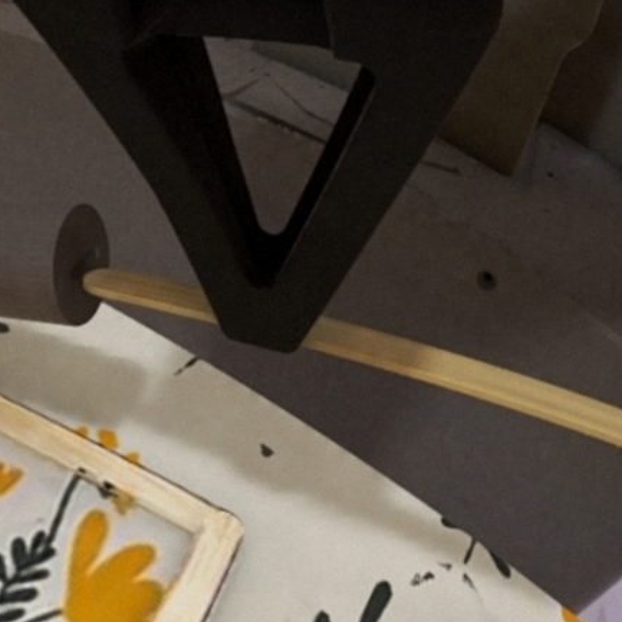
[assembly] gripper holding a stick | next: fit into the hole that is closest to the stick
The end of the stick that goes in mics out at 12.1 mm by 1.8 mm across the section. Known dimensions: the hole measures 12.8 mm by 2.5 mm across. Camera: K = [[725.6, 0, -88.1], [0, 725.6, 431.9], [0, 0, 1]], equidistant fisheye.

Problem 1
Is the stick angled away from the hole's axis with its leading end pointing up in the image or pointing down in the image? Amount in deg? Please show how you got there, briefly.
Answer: Leading end at (86, 277)
50 mm back along its center line: (314, 331)
If it were straight, that would be at (317, 305)
The difference has a component of 26.3 px down in the image
At about 5.27 px/mm, that's 26.3 / 5.27 = 5.0 mm
Its back end leans asin(5.0 / 50) = 6° that way, so its leading end points up in the image
So: 6 deg up
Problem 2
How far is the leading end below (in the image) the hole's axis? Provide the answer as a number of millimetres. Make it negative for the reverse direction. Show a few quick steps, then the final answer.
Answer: Leading end at (86, 277), hole at (83, 265)
Gap along the axis ≈ 1.5 mm
Pushed straight in, it lands at (79, 276)
Its miss has a component of 12.1 px down in the image
Scale that way ≈ 4.58 px/mm
Offset = 12.1 / 4.58 = 2.6 mm
So: +2.6
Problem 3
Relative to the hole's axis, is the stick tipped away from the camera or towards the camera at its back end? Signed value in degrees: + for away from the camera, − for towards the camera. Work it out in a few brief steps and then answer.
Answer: If it were straight, the stick would be seen about 63° from end-on
It's seen about 67° from end-on
Its back end leans 67 - 63 = 4° away from the camera, so its leading end points towards the camera
So: +4
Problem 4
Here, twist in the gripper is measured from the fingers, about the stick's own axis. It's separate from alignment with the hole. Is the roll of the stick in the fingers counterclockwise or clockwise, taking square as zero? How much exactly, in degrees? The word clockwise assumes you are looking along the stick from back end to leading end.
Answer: 8 deg clockwise
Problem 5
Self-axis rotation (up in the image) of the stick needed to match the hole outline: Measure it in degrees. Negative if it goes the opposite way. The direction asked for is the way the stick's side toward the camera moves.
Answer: -8
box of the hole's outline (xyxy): [69, 247, 96, 283]
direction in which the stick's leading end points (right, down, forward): [-0.79, -0.28, 0.55]
